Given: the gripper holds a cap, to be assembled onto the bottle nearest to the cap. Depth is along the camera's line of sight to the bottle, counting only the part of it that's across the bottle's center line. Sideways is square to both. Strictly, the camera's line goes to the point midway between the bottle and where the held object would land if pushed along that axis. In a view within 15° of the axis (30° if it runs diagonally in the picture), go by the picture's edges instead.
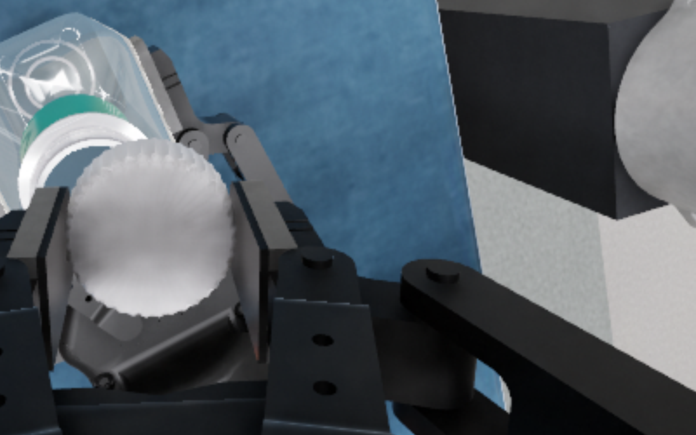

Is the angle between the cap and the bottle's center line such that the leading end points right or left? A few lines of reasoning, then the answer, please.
Leading end at [150, 215]
10 mm back along its center line: [150, 232]
If it were straight, that would be at [159, 231]
The difference has a component of 8.5 px left
At about 4.74 px/mm, that's 8.5 / 4.74 = 1.8 mm
Its back end leans asin(1.8 / 10) = 10° that way, so its leading end points right
=> right
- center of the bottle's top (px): [98, 200]
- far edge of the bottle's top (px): [124, 251]
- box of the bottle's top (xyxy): [34, 139, 158, 259]
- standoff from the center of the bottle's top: 14.6 mm
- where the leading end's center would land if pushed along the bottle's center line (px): [138, 195]
